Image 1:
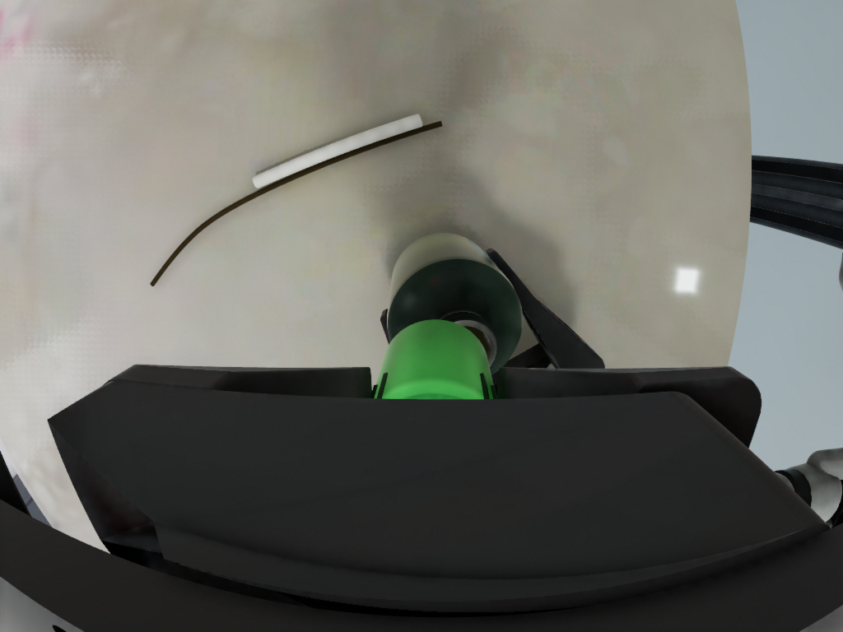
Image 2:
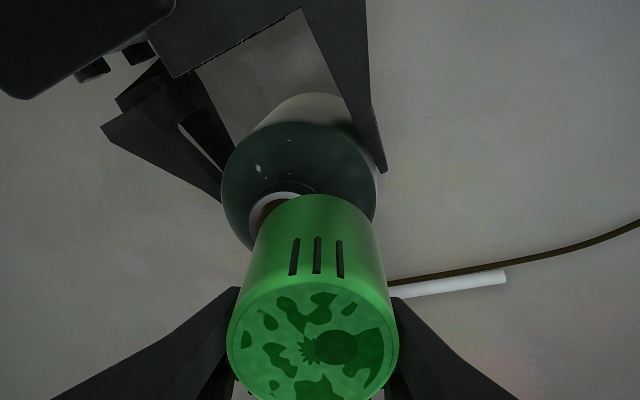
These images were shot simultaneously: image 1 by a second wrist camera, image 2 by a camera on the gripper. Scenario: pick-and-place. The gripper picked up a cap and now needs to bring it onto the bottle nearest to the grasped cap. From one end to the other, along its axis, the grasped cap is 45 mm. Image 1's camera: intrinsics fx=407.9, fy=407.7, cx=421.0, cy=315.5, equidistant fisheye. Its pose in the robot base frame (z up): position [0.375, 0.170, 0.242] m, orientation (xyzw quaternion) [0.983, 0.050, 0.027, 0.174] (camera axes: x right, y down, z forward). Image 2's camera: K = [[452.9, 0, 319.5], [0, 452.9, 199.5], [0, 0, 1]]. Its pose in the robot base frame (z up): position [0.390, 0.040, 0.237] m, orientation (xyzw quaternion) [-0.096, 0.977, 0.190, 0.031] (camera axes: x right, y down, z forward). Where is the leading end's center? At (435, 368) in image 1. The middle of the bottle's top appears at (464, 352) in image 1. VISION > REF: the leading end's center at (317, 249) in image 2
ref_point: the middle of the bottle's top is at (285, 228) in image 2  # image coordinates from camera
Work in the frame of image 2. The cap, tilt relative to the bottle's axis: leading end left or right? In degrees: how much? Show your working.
Leading end at (317, 249)
30 mm back along its center line: (314, 309)
If it were straight, that would be at (304, 308)
The difference has a component of 10.0 px right
At about 4.15 px/mm, that's 10.0 / 4.15 = 2.4 mm
Its rear end leans asin(2.4 / 30) = 5° that way, so its leading end points left
=> Left, 5°
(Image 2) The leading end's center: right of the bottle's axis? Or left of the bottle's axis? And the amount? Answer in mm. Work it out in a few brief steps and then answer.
Leading end at (317, 249), bottle at (285, 228)
Gap along the axis ≈ 12.3 mm
Pushed straight on, it lands at (321, 232)
Its miss has a component of 34.8 px right
Scale that way ≈ 3.05 px/mm
Offset = 34.8 / 3.05 = 11.4 mm
=> Right, 11.4 mm
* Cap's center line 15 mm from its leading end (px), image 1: (434, 390)
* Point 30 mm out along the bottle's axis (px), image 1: (476, 393)
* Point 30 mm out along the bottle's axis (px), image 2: (266, 276)
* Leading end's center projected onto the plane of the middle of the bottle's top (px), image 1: (433, 353)
